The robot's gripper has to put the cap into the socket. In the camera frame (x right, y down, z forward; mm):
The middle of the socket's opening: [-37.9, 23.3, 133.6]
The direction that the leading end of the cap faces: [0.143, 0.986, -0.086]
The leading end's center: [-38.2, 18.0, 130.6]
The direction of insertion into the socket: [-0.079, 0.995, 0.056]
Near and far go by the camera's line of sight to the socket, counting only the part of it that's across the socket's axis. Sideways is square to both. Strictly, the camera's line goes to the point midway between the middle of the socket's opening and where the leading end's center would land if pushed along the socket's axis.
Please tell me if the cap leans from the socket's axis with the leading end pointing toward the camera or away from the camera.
toward
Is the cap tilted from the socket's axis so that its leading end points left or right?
right
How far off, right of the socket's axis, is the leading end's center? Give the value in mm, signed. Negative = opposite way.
-1
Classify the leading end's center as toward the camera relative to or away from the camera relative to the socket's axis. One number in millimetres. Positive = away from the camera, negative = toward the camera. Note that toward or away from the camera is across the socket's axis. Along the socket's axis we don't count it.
-2
